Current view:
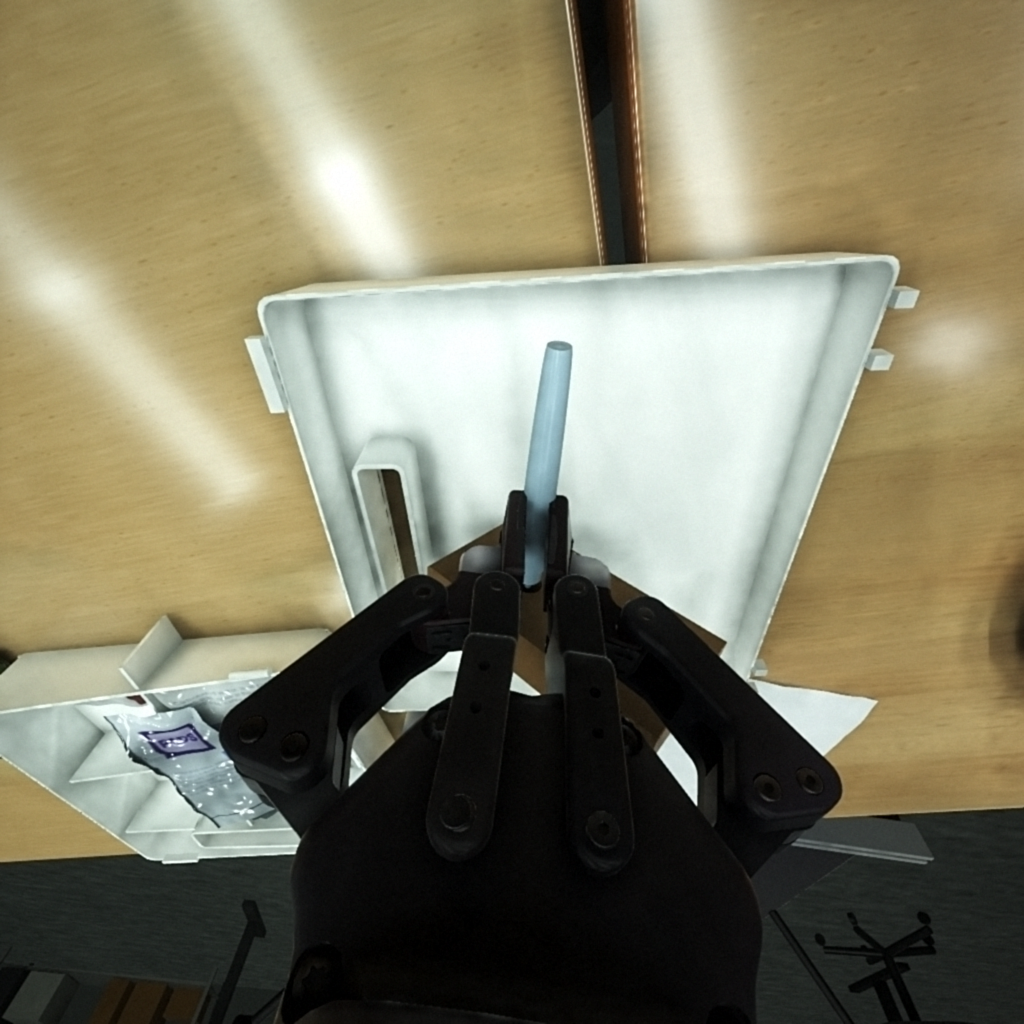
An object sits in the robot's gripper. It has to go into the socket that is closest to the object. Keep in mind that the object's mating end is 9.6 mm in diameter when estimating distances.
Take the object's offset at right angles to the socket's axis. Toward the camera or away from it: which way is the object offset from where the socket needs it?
Toward

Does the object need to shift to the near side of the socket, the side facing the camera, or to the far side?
far

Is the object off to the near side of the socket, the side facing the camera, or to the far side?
near

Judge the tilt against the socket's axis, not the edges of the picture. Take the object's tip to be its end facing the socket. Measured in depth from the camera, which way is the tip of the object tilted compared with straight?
Away from the camera
